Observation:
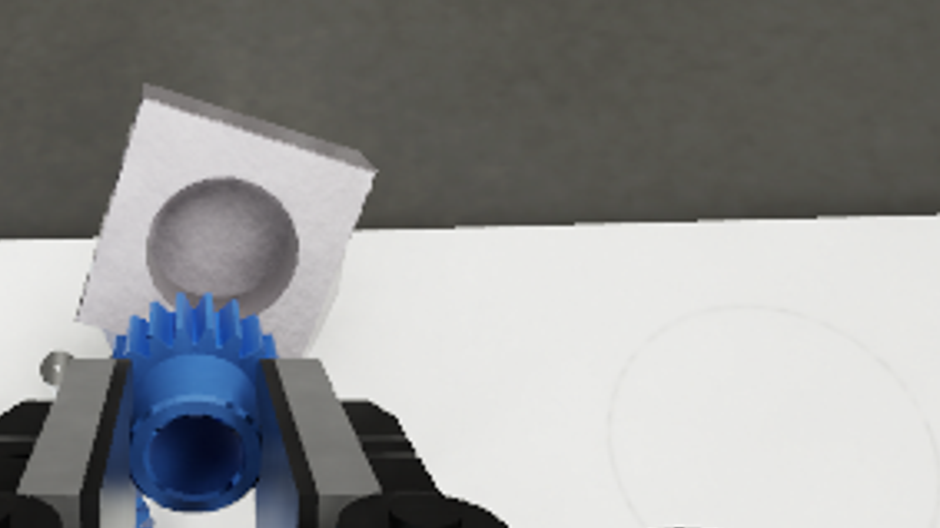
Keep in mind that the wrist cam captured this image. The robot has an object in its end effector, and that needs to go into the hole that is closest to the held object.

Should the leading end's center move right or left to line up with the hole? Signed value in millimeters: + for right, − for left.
5

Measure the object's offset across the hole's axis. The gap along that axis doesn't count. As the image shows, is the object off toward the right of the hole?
No

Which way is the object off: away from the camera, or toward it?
away

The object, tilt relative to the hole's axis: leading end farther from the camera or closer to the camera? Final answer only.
closer

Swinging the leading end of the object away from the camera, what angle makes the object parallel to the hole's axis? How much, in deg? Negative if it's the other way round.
4

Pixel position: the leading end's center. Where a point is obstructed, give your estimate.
[194, 371]

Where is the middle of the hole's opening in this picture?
[222, 252]

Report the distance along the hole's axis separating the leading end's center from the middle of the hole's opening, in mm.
28

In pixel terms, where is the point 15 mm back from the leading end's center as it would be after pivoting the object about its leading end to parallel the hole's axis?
[196, 424]

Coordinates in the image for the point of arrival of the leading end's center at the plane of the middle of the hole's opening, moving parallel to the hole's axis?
[191, 298]
